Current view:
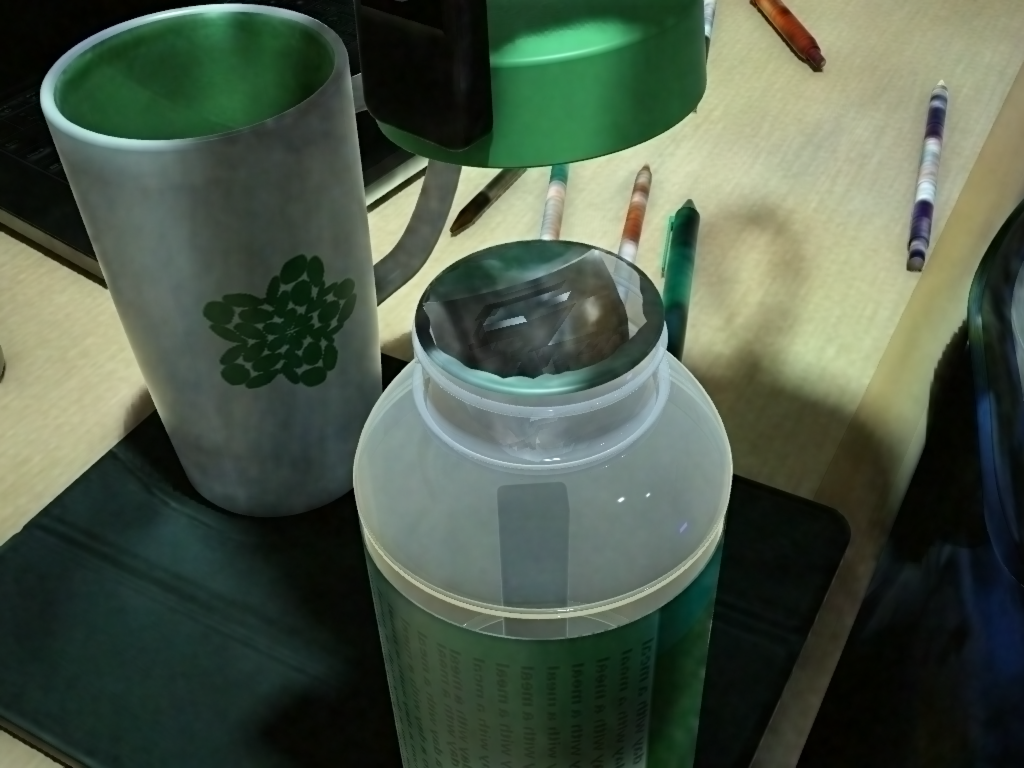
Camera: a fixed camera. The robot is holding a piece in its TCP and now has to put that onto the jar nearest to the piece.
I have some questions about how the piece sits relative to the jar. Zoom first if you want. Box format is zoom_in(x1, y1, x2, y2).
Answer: zoom_in(320, 0, 940, 620)
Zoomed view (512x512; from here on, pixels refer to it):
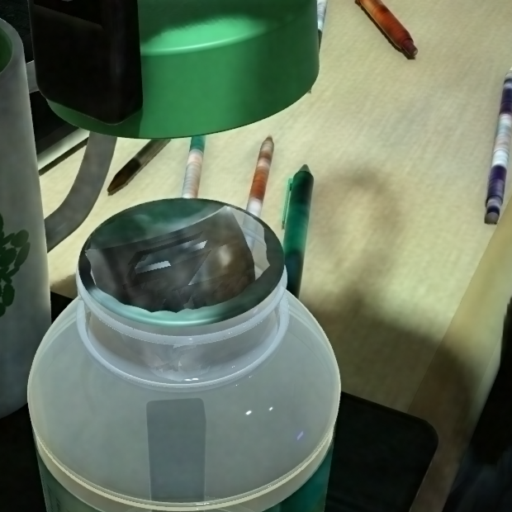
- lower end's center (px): [180, 75]
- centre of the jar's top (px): [180, 254]
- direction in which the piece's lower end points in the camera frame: [0.10, 0.79, 0.61]
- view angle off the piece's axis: 66 degrees
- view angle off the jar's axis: 52 degrees
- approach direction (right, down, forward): [0.04, 0.75, 0.66]
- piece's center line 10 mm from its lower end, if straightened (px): [179, 32]
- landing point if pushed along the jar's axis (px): [184, 214]
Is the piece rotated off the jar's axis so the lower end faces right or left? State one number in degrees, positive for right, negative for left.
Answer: 4
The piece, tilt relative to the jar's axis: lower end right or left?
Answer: right
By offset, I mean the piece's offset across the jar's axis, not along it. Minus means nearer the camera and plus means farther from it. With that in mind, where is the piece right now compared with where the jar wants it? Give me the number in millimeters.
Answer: +16.2 mm
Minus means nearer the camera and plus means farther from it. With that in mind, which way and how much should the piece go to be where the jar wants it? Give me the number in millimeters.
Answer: -16.2 mm
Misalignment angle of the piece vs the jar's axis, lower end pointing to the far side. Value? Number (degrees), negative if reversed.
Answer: -4
